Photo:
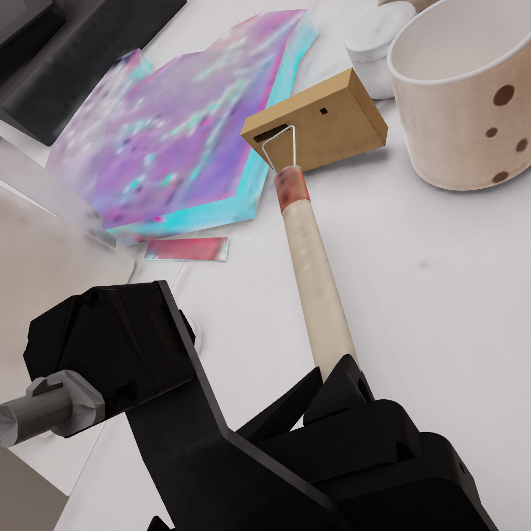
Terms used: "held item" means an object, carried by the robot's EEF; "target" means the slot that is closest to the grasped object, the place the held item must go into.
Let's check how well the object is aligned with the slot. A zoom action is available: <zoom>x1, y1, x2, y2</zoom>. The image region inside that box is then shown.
<zoom>170, 70, 330, 230</zoom>
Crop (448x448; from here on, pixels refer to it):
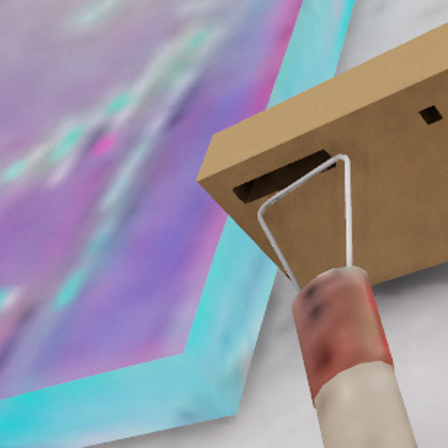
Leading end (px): [300, 179]
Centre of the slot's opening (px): [283, 177]
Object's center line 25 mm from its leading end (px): [313, 230]
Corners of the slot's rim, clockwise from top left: [230, 189], [324, 148], [339, 165], [244, 204]
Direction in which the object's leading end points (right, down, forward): [-0.13, -0.77, 0.62]
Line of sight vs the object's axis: 34.3°
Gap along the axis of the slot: 6.2 mm
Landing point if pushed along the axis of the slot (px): [305, 164]
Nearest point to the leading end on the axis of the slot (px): [277, 192]
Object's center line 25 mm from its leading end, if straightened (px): [279, 243]
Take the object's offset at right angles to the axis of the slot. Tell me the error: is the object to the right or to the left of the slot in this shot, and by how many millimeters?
To the right, 5.1 millimeters
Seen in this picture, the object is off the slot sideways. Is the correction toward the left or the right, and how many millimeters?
Toward the left, 5.1 mm
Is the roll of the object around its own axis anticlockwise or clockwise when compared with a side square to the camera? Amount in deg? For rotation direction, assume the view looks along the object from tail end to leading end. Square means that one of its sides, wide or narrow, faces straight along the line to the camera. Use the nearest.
20.2° anticlockwise
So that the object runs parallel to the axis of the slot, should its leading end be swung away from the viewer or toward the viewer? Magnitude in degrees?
17.3° toward
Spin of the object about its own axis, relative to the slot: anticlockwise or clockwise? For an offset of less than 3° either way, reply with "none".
Clockwise
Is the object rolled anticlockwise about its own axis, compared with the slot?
No
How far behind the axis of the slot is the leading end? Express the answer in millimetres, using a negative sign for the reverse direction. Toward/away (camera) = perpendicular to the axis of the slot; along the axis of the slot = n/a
-8.3
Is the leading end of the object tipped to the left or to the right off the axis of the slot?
Left
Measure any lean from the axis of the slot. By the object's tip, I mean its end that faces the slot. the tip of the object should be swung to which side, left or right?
right
